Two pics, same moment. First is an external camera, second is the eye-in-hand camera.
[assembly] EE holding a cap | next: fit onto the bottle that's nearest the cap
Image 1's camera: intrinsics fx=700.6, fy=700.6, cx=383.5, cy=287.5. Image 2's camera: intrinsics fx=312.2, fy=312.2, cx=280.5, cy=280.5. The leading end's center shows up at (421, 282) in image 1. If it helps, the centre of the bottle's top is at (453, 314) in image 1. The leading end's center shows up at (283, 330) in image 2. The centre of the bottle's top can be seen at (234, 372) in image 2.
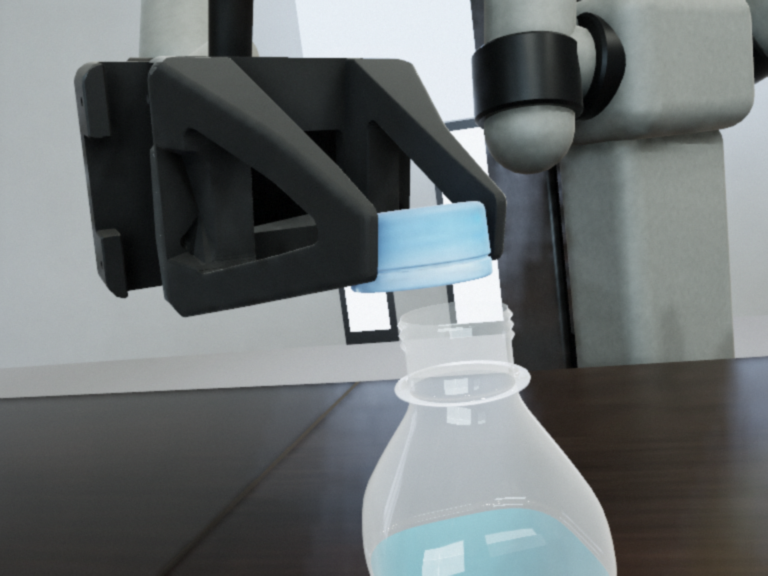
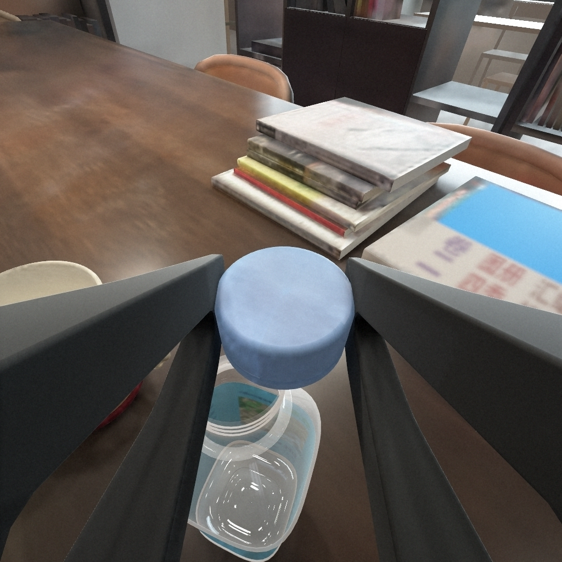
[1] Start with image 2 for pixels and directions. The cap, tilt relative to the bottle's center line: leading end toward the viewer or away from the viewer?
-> away
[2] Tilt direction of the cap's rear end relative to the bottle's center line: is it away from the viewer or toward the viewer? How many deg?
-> 3° toward
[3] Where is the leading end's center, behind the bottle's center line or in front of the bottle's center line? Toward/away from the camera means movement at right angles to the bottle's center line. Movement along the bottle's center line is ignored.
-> behind
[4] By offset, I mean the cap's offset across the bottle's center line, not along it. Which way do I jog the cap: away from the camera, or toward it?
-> toward
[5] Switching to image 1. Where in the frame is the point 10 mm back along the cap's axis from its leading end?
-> (416, 236)
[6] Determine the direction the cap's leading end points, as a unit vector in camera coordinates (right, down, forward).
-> [0.13, 0.99, 0.09]
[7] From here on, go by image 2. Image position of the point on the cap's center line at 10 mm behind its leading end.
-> (284, 307)
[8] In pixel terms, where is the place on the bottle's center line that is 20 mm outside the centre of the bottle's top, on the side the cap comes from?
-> (229, 326)
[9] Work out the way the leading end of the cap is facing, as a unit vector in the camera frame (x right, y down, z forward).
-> [-0.02, 0.66, 0.75]
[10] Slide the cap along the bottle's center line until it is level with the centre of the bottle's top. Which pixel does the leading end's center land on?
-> (281, 353)
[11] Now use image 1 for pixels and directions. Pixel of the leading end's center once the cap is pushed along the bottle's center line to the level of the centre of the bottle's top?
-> (427, 328)
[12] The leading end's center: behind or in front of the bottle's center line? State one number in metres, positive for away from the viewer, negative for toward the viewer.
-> -0.012
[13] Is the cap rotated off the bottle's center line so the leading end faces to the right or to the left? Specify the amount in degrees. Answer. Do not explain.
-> 0°
